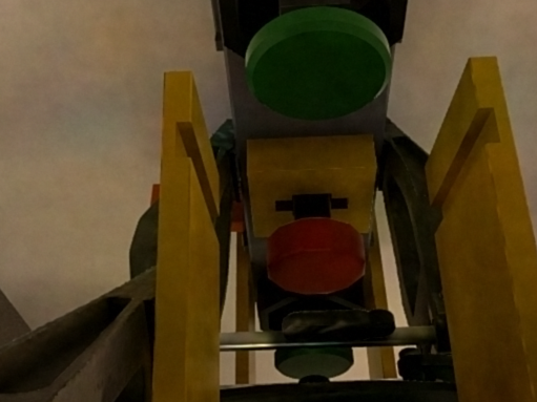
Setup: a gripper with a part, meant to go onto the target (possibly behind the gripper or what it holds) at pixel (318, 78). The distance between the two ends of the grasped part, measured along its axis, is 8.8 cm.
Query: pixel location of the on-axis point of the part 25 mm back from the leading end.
[334, 242]
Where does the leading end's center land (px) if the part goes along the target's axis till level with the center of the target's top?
[321, 79]
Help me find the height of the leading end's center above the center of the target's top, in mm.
12.6
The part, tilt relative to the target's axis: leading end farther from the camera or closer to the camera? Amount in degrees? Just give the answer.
13° closer
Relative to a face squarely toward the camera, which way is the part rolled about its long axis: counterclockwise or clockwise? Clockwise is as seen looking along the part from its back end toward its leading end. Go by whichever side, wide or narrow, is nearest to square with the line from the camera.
Clockwise
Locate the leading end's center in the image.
[325, 124]
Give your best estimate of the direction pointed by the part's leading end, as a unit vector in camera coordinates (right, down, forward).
[-0.04, -0.89, 0.46]
